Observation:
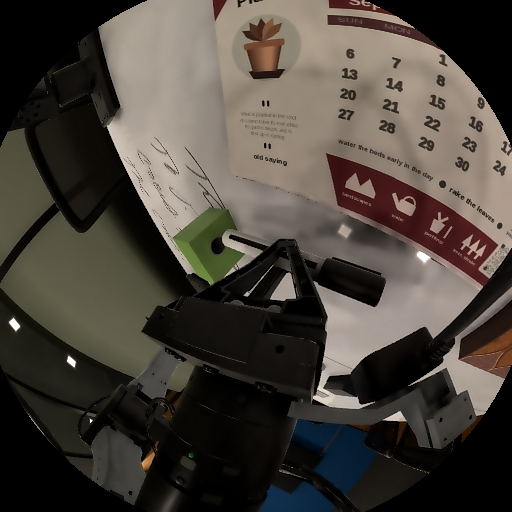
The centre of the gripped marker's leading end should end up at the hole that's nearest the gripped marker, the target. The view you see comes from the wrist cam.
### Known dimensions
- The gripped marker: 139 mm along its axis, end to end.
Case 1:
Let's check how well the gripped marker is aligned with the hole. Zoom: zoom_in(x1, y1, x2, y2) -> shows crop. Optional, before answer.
zoom_in(190, 180, 290, 280)
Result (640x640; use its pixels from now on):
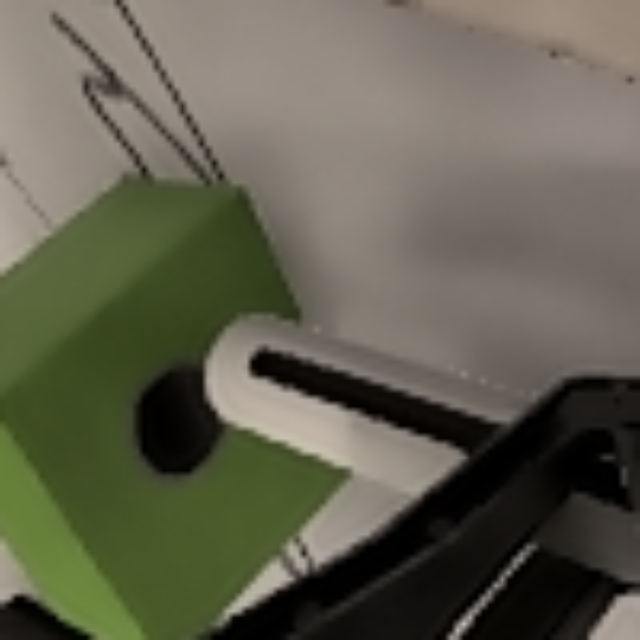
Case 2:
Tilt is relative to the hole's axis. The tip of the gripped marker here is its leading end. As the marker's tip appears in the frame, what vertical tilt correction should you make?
Tip tilted down
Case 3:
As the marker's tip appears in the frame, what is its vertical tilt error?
Tip tilted up
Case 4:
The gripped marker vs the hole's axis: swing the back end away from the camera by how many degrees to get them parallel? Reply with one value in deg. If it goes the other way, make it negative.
-1
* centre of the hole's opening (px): (179, 420)
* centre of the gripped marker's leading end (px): (244, 367)
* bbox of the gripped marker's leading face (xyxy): [200, 312, 285, 421]
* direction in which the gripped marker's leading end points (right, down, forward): [-0.74, -0.29, 0.60]
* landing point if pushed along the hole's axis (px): (196, 356)
